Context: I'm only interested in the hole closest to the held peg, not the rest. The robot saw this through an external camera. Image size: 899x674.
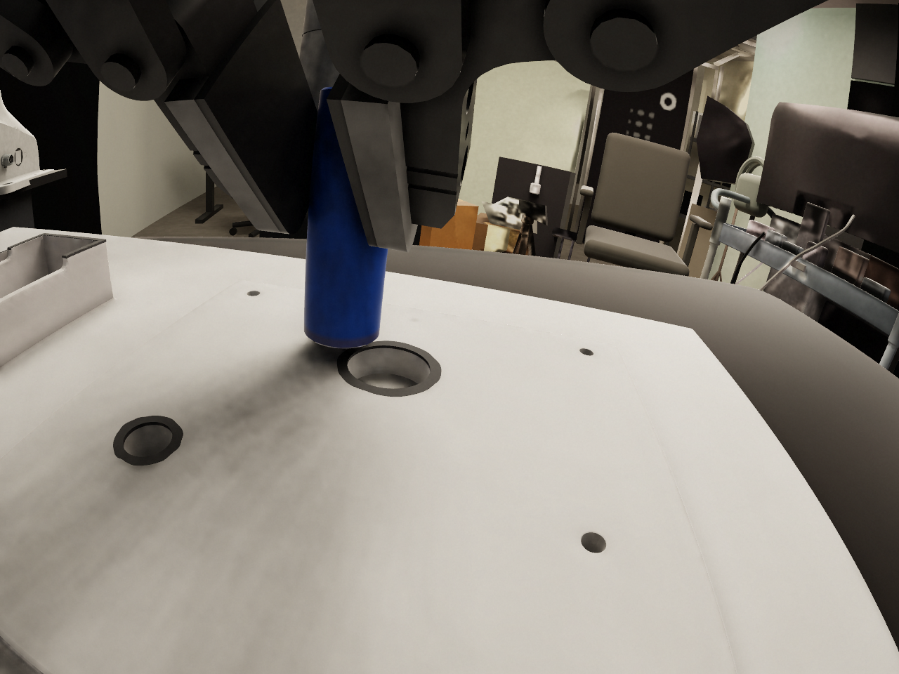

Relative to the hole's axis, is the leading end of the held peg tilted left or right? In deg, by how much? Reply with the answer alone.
1° left

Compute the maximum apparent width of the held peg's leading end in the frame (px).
75

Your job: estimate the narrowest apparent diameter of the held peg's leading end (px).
33

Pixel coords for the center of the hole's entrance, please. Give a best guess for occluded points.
[388, 365]

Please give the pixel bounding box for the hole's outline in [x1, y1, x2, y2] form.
[347, 345, 430, 388]

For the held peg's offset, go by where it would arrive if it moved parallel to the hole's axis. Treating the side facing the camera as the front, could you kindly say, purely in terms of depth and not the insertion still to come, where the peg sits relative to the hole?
Behind it

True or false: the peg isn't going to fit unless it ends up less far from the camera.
True

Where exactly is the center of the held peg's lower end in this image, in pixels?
[341, 331]

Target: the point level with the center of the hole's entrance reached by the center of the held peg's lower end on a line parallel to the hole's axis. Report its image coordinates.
[341, 347]

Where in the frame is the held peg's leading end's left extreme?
[304, 329]

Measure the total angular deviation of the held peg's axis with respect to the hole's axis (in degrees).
1
